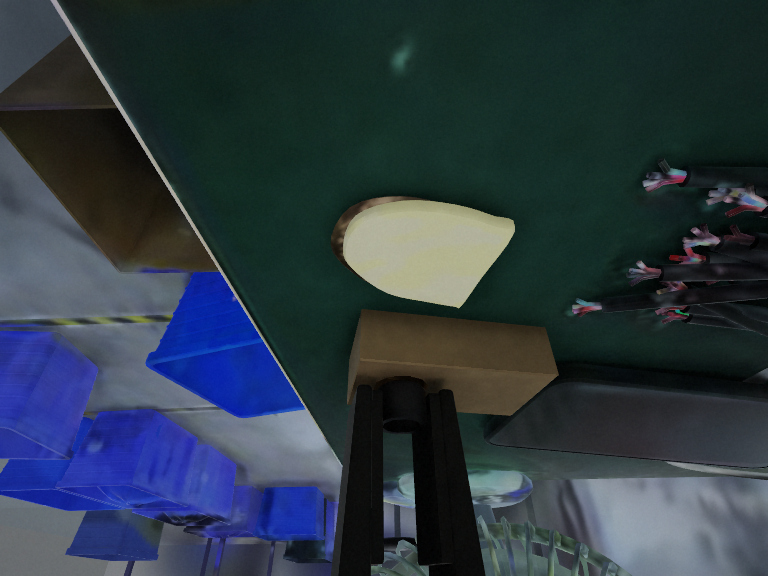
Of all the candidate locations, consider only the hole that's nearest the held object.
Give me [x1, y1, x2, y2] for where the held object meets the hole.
[330, 340, 440, 450]
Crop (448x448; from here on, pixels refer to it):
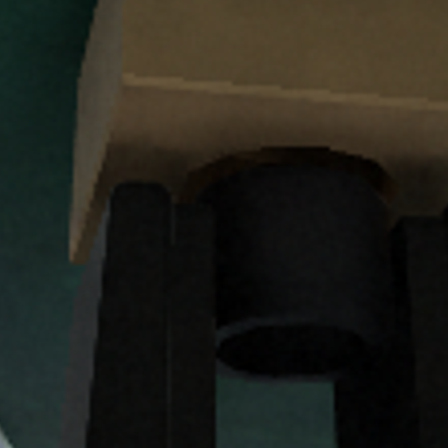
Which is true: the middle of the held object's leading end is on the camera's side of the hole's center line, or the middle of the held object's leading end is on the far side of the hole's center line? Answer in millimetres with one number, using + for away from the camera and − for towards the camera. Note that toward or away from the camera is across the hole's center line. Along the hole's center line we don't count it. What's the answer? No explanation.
-3.9
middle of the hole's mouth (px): (289, 193)
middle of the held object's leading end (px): (286, 206)
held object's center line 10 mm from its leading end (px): (292, 340)
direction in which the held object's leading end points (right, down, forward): [-0.02, -0.79, 0.61]
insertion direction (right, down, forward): [0.00, -0.79, 0.61]
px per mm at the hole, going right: 13.0
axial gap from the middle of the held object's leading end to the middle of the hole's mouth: 2.7 mm
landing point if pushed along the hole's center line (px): (285, 172)
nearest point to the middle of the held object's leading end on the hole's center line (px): (290, 227)
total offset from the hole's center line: 3.9 mm
